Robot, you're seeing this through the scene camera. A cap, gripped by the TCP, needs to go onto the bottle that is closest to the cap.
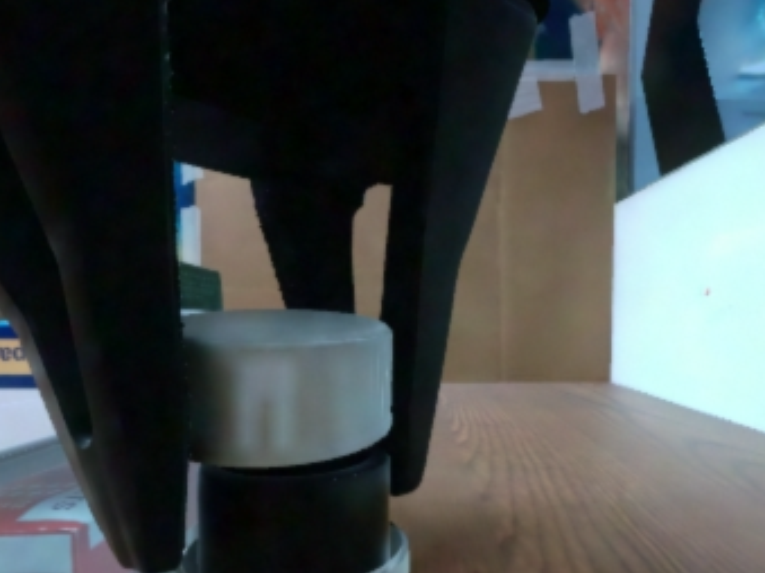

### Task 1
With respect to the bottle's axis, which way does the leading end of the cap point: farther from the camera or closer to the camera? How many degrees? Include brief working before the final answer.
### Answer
If it were straight, the cap would be seen about 80° from end-on
It's seen about 71° from end-on
Its rear end leans 80 - 71 = 9° closer to the camera, so its leading end points farther from the camera
Answer: 9° farther
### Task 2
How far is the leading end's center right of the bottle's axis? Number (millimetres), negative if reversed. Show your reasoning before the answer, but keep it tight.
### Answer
Leading end at (278, 422), bottle at (297, 455)
Gap along the axis ≈ 4.4 mm
Pushed straight on, it lands at (278, 455)
Its miss has a component of 19.1 px left
Scale that way ≈ 7.69 px/mm
Offset = 19.1 / 7.69 = 2.5 mm
Answer: -2.5
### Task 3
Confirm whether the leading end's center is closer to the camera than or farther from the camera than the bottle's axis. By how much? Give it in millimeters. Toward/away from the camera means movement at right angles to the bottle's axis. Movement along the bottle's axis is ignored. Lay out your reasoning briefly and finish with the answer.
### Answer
Leading end at (278, 422), bottle at (297, 455)
Gap along the axis ≈ 4.4 mm
Pushed straight on, it lands at (278, 455)
Its miss has a component of 1.9 px farther from the camera
Scale that way ≈ 1.78 px/mm
Offset = 1.9 / 1.78 = 1.1 mm
Answer: 1.1 mm farther
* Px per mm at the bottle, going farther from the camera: 1.8
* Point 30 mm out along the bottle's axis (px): (296, 233)
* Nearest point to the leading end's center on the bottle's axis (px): (297, 423)
